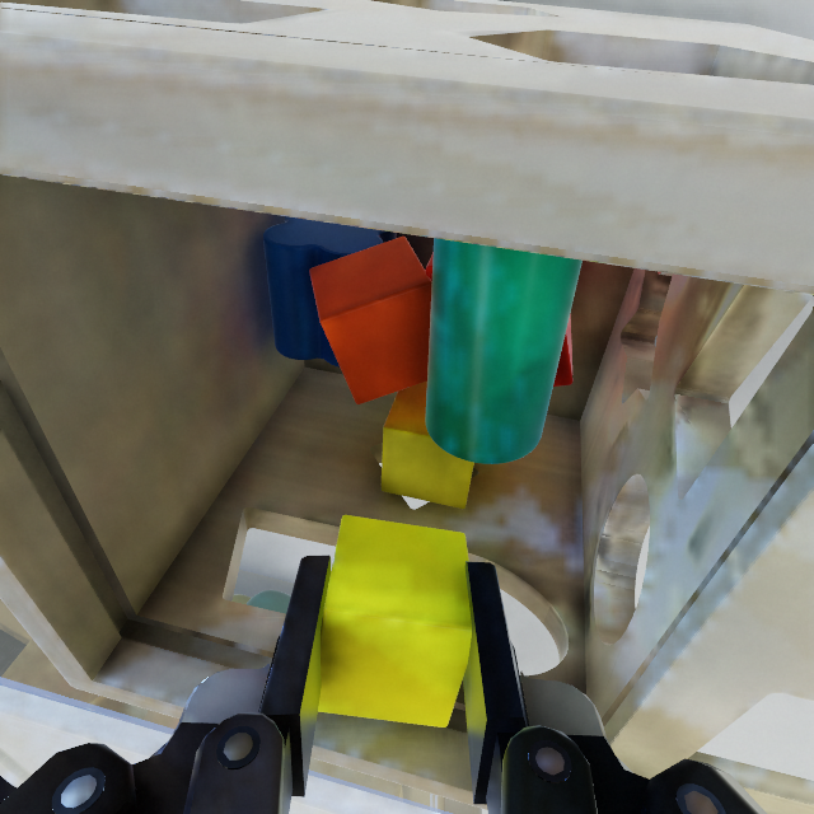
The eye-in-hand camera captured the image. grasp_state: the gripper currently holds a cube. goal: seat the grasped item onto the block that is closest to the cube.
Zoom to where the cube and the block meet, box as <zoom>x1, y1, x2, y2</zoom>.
<zoom>120, 320, 570, 770</zoom>
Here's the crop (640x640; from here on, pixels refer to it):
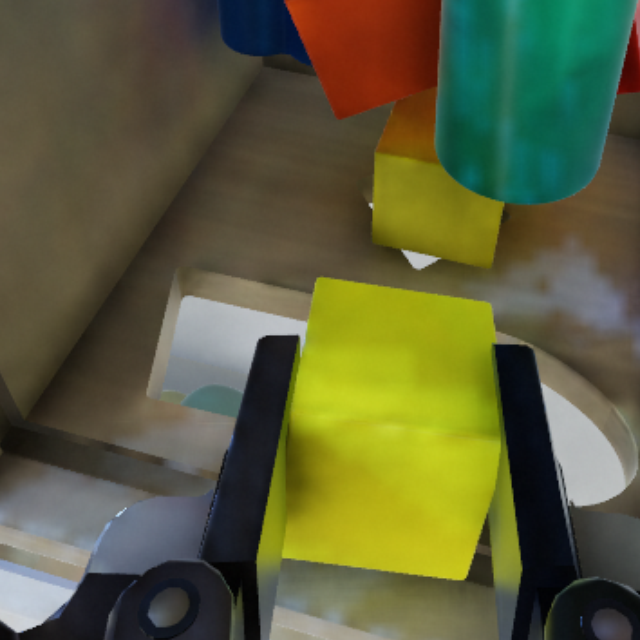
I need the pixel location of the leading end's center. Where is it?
(390, 355)
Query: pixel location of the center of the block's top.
(434, 214)
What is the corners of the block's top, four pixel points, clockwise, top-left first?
(373, 151), (509, 178), (491, 271), (369, 244)
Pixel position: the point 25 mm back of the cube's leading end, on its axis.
(384, 475)
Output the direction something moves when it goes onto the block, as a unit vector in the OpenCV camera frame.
[0.23, -0.61, 0.76]
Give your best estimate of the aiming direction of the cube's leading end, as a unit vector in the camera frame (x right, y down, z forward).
[0.01, -0.43, 0.90]
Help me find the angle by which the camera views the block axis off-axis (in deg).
47°
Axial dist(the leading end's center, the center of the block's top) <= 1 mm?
no
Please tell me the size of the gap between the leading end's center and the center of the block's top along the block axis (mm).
40 mm
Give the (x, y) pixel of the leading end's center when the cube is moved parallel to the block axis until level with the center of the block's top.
(436, 197)
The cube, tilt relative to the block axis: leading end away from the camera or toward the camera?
away
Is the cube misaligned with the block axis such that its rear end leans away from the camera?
no
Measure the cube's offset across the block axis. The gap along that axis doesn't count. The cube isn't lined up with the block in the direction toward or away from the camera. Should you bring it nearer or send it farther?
Farther
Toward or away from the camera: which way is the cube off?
Toward the camera
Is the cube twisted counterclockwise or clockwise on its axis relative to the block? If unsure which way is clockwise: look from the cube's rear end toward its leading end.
clockwise
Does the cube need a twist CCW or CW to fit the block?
It needs a 5° twist CCW.
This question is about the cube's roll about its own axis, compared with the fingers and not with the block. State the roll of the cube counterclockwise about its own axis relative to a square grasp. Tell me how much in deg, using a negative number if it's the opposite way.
-7
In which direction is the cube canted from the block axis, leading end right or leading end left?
left
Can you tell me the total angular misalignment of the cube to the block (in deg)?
18°
